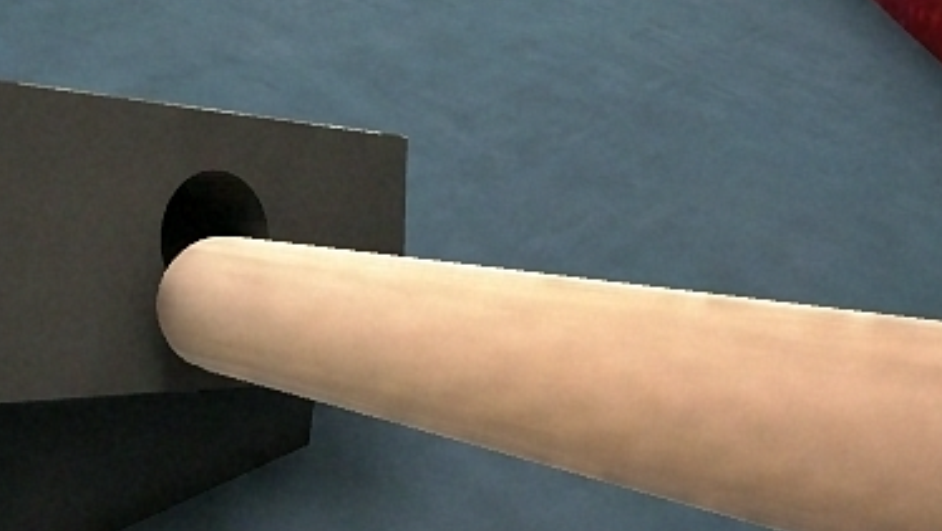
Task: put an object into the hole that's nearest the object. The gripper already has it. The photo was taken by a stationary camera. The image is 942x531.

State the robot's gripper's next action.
Tilt the object's rear end 3.7° toward the top of the picture and 10.1° away from the viewer, pivoting on its leading end. Move the object 6.9 mm toward the top of the picture and 3.1 mm away from the viewer. Then push it straight in.

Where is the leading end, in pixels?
(207, 300)

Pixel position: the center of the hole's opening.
(216, 239)

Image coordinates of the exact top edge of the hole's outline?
(219, 169)

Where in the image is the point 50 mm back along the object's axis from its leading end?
(521, 365)

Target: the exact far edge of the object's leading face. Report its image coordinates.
(260, 302)

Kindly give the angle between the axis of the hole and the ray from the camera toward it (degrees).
40.3°

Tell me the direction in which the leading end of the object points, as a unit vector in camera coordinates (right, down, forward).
[-0.60, -0.10, 0.79]

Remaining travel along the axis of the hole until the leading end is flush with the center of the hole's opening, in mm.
2.5 mm

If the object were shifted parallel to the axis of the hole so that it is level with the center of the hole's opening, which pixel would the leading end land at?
(193, 299)
